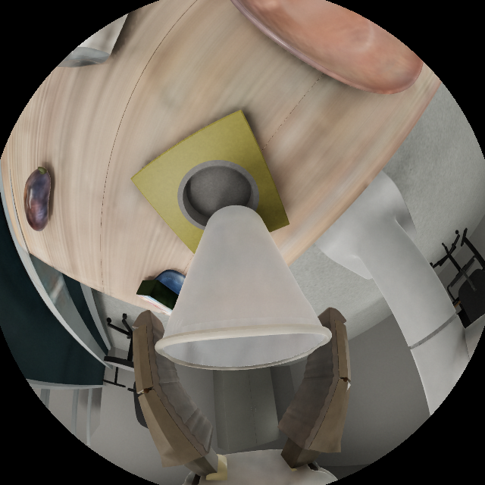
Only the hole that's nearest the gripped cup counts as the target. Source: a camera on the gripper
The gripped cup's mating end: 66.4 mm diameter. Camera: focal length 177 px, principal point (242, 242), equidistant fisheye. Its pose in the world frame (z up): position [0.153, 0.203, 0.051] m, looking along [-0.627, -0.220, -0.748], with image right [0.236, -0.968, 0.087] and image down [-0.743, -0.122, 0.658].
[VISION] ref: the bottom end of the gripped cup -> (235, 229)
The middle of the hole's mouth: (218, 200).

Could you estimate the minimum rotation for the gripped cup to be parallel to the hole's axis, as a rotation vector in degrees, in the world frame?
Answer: [1, 1, 0]
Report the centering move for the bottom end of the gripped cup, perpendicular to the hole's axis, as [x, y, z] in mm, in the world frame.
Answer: [29.0, 23.3, 0.0]
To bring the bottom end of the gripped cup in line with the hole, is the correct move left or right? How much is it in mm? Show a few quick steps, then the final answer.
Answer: Leading end at (235, 229), hole at (218, 200)
Gap along the axis ≈ 5.6 mm
Pushed straight in, it lands at (235, 226)
Its miss has a component of 16.1 px right
Scale that way ≈ 0.97 px/mm
Offset = 16.1 / 0.97 = 16.6 mm
Answer: Left, 16.6 mm
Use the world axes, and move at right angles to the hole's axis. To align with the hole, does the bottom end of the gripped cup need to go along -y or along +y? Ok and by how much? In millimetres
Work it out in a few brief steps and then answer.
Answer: Move right ≈ -16.6 mm, along [0.21, -0.98, 0.00]
Move farther from the camera ≈ -33.3 mm, along [-0.98, -0.21, 0.00]
y: -16.6 × -0.98 + -33.3 × -0.21 = 23.3 mm
Answer: +y, 23.3 mm
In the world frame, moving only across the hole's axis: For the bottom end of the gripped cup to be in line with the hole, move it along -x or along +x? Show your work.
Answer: Move right ≈ -16.6 mm, along [0.21, -0.98, 0.00]
Move farther from the camera ≈ -33.3 mm, along [-0.98, -0.21, 0.00]
x: -16.6 × 0.21 + -33.3 × -0.98 = 29.1 mm
Answer: +x
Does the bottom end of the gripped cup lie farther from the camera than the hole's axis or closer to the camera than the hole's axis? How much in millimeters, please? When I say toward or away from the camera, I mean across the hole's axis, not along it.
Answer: Farther, 33.3 mm
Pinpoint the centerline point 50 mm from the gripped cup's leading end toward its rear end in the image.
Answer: (237, 265)
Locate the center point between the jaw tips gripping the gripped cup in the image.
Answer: (242, 313)
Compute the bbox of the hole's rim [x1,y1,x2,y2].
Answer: [183, 165, 253, 228]
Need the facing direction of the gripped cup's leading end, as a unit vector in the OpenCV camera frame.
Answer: [-0.08, -0.67, 0.74]
